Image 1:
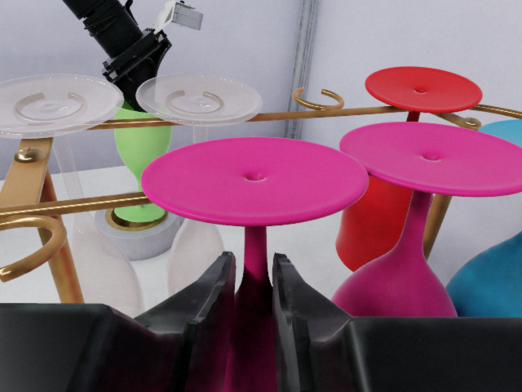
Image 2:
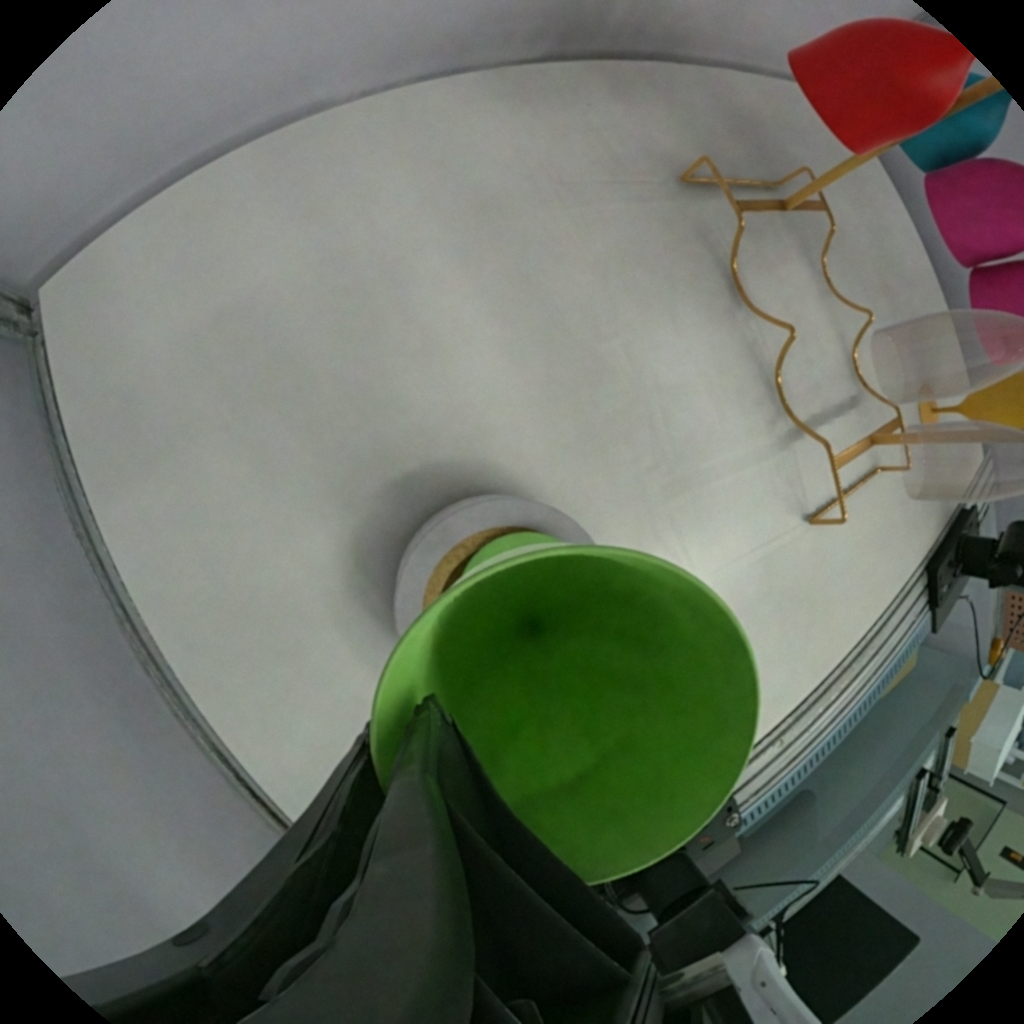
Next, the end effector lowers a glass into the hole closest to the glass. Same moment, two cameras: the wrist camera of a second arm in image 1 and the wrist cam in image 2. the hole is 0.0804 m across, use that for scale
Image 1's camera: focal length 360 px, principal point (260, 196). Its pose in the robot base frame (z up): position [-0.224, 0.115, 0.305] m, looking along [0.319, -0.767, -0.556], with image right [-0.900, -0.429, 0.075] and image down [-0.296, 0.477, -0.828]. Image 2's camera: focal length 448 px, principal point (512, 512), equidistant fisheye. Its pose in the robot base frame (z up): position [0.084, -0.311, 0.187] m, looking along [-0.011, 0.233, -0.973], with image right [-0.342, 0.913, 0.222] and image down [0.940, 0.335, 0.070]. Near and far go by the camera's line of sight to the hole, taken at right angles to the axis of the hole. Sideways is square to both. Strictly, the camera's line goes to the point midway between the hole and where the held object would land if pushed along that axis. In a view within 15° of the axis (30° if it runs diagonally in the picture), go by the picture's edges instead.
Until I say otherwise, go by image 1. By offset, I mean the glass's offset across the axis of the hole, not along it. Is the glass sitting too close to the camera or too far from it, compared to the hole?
Too close
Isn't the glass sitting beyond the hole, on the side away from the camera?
No
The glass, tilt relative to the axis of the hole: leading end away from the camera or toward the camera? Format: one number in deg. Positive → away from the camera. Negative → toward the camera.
-8
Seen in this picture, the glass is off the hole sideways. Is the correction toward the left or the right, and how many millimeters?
Toward the left, 4.0 mm
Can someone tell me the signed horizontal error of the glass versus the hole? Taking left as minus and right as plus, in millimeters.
+4.0 mm
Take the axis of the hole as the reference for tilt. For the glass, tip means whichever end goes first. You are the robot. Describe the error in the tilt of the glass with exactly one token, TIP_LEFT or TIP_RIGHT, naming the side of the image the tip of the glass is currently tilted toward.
TIP_LEFT
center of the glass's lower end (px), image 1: (140, 211)
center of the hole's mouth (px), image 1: (137, 212)
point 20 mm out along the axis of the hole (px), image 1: (136, 201)
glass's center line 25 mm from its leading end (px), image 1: (140, 196)
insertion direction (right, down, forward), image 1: [-0.08, 0.83, 0.56]
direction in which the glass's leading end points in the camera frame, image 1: [-0.17, 0.90, 0.39]
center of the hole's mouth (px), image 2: (508, 610)
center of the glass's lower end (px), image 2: (526, 600)
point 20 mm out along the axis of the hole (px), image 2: (516, 621)
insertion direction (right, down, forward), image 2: [-0.22, -0.07, 0.97]
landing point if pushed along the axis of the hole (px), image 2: (522, 596)
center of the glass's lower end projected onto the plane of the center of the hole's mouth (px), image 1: (140, 215)
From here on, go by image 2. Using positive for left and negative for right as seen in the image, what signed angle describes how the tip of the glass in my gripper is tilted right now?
-11°
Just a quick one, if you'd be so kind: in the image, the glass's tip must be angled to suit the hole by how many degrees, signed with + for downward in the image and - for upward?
-5°
